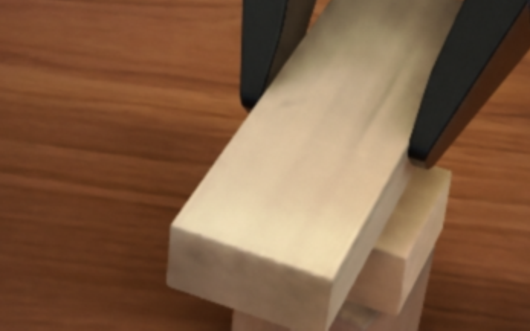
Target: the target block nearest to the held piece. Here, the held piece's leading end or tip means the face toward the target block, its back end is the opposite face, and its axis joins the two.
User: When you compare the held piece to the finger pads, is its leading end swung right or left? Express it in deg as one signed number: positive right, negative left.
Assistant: 0
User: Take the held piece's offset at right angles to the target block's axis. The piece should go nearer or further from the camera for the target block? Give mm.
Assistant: Nearer, 1.8 mm.
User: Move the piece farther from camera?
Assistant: No
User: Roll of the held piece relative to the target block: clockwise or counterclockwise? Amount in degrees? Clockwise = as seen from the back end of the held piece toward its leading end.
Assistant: 1° counterclockwise
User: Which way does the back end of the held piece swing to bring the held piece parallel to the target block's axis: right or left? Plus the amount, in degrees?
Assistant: 0°
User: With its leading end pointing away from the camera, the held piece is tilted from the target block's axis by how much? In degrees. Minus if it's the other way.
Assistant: 0
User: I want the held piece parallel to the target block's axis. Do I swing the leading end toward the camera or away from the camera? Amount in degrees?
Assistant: 0°
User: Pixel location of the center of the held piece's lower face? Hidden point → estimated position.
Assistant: [335, 163]
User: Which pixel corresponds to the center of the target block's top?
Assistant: [359, 189]
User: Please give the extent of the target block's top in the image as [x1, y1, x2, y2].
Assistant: [257, 124, 455, 260]
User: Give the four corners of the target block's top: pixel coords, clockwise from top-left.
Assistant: [316, 124], [455, 170], [406, 260], [257, 209]
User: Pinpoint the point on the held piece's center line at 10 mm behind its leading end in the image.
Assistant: [340, 122]
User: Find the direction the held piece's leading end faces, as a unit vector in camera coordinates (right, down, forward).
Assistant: [-0.11, 0.79, 0.60]
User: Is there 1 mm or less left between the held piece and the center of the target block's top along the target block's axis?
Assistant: no
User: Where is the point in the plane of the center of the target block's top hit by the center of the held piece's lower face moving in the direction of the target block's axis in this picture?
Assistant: [333, 179]
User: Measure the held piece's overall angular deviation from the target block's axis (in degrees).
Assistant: 0
